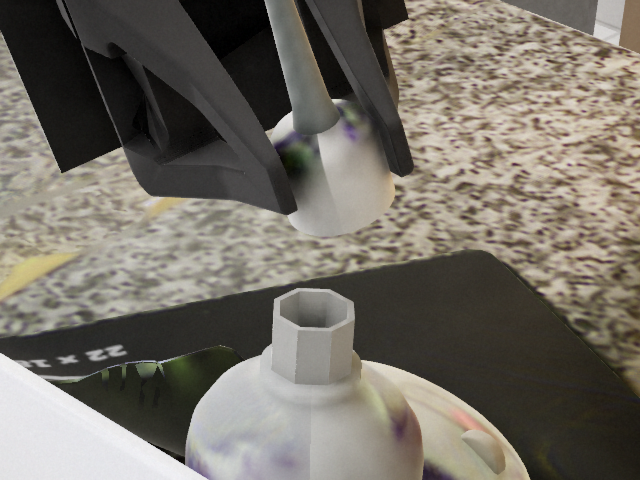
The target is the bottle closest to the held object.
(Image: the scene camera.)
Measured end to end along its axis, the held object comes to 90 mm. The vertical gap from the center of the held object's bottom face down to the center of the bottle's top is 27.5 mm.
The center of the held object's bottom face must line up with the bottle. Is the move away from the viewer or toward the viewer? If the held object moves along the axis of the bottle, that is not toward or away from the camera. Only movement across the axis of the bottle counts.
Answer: toward
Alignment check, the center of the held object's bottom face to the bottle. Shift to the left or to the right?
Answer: left
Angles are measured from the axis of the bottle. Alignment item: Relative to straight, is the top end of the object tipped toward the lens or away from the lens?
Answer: The top end is tipped 8° toward the lens.
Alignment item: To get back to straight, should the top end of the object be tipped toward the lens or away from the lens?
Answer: The top end should be tipped 8° away from the lens.
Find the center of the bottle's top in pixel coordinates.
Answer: (314, 308)
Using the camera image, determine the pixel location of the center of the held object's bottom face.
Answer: (341, 201)
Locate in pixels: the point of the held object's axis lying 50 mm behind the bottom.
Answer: (283, 14)
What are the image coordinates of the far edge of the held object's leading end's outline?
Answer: (341, 170)
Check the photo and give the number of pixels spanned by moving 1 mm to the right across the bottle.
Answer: 4.3
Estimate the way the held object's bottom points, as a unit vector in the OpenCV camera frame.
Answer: [0.25, 0.78, 0.58]
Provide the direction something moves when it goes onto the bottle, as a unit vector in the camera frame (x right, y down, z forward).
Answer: [-0.05, 0.87, 0.50]
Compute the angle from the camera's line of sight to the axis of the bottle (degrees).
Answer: 58°
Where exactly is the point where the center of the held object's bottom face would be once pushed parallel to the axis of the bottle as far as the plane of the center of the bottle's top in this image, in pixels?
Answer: (334, 305)
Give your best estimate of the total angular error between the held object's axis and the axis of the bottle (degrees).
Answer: 19°
